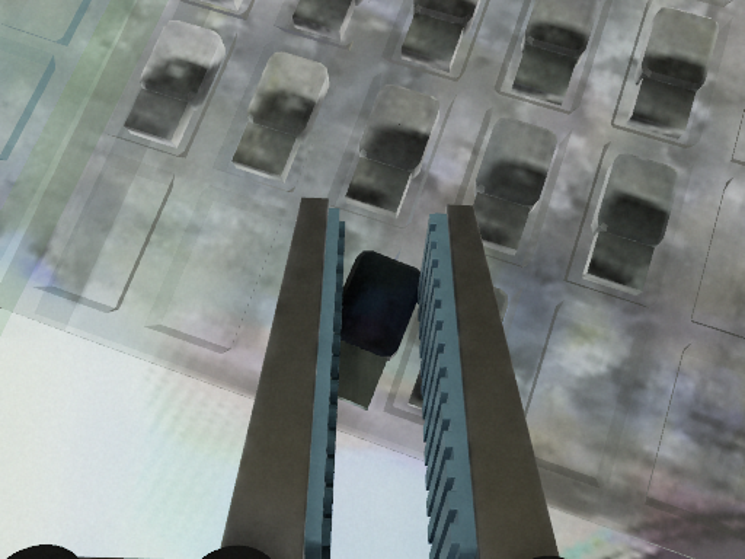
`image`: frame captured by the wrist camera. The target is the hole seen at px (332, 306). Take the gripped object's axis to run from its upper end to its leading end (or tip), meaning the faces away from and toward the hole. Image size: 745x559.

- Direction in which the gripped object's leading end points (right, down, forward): [-0.03, 0.29, 0.96]
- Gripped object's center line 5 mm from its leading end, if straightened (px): [364, 328]
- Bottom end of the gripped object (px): [366, 332]
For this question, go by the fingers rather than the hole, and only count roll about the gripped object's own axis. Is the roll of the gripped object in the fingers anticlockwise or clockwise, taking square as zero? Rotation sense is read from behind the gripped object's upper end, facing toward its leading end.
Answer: Clockwise
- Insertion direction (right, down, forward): [0.05, 0.24, 0.97]
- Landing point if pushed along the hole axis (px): [368, 338]
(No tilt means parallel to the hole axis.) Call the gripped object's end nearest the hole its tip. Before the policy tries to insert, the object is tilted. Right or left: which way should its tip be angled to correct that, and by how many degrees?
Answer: Right, 4.6 degrees
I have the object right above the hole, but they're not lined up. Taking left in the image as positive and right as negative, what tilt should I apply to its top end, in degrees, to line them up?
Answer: 4.6°
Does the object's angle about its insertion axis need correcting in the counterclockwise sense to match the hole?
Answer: Yes.
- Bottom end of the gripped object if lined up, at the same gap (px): [328, 298]
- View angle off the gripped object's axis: 12.4 degrees
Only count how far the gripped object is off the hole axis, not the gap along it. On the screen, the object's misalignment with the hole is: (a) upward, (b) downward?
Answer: (b) downward
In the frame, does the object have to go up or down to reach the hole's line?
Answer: It has to go up in the frame.
